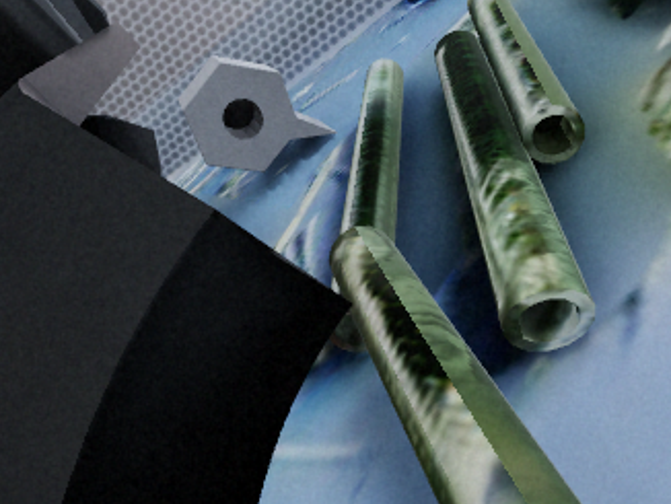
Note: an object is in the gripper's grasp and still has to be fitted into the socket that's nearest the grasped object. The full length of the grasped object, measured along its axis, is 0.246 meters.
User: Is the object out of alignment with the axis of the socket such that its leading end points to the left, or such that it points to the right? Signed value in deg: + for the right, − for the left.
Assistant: 4
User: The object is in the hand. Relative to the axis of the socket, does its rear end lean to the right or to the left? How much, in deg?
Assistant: 4° left
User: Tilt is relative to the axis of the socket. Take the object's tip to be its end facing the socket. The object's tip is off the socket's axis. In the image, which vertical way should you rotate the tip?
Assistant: Down
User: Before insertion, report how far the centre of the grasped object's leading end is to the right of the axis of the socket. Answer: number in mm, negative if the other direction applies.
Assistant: 8.7
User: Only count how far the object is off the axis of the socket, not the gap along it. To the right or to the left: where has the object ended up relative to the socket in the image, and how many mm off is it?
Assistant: To the right, 8.7 mm
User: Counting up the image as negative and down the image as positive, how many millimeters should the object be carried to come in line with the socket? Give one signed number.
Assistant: -11.5 mm
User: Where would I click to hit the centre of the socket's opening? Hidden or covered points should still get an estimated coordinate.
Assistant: (243, 119)
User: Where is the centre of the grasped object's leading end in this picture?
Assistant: (362, 257)
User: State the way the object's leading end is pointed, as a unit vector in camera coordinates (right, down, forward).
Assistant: [-0.22, -0.37, 0.90]
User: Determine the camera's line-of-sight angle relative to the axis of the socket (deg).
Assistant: 13
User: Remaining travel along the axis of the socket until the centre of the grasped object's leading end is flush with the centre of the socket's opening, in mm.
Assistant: Hard to tell from nearly end-on: about 201 to 246 mm. A look from the side would settle it.
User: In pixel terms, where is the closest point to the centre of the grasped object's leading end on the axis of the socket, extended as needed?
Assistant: (339, 230)
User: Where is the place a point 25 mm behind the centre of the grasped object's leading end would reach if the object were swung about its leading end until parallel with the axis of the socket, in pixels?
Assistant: (386, 285)
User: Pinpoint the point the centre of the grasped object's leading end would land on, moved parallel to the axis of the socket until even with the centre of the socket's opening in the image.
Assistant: (256, 135)
